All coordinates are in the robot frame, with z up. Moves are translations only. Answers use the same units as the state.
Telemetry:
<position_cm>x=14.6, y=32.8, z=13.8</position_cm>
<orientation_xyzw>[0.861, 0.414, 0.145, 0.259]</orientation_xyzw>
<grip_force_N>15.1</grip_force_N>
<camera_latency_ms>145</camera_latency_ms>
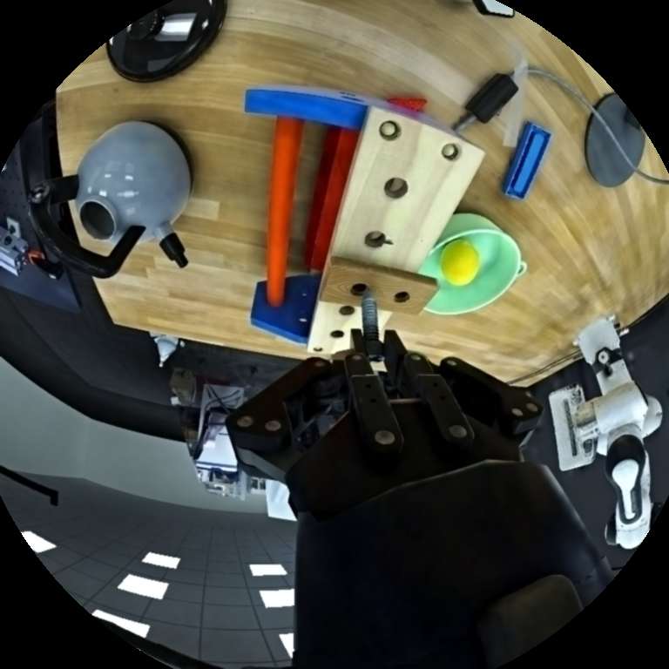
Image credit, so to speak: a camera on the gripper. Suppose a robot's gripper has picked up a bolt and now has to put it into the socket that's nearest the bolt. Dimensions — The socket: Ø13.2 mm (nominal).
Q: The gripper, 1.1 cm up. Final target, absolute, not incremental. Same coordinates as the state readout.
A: x=14.6, y=32.8, z=14.9
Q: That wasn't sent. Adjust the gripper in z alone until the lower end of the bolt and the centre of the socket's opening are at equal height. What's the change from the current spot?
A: x=0.0, y=0.0, z=-0.2
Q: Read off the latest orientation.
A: [0.861, 0.414, 0.145, 0.259]
